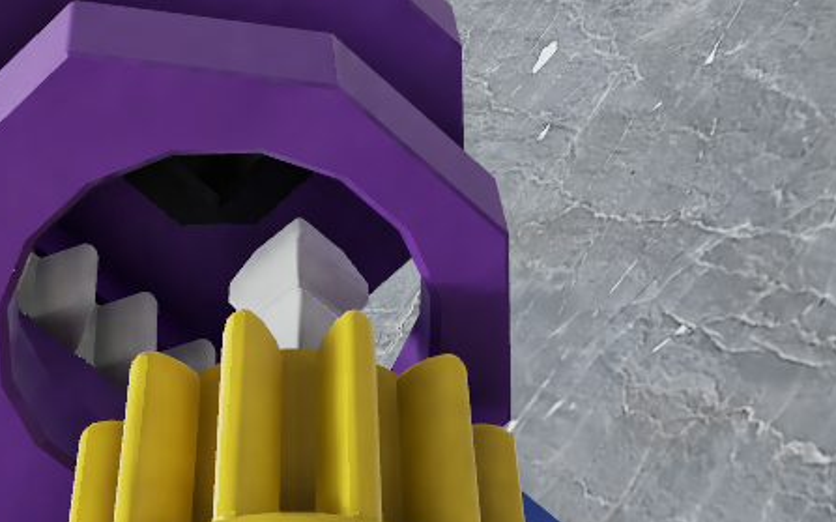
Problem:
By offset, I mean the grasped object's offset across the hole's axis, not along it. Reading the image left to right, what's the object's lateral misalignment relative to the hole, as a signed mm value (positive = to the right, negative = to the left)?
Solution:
+5.7 mm

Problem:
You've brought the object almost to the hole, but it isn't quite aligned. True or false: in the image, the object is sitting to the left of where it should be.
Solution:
False

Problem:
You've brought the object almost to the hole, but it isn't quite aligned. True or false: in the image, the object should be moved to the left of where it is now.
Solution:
True

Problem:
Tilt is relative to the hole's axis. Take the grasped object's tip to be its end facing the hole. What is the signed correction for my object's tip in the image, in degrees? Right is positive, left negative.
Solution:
-3°

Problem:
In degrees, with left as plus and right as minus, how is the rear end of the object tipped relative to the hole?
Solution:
+3°

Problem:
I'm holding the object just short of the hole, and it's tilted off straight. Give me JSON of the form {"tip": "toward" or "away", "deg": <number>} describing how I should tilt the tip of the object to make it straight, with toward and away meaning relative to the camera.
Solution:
{"tip": "away", "deg": 5}

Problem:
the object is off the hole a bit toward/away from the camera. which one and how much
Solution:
toward, 1.7 mm

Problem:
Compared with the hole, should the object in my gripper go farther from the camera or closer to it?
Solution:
It should go farther from the camera.

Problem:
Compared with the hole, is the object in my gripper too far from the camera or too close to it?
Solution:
It's too close to the camera.
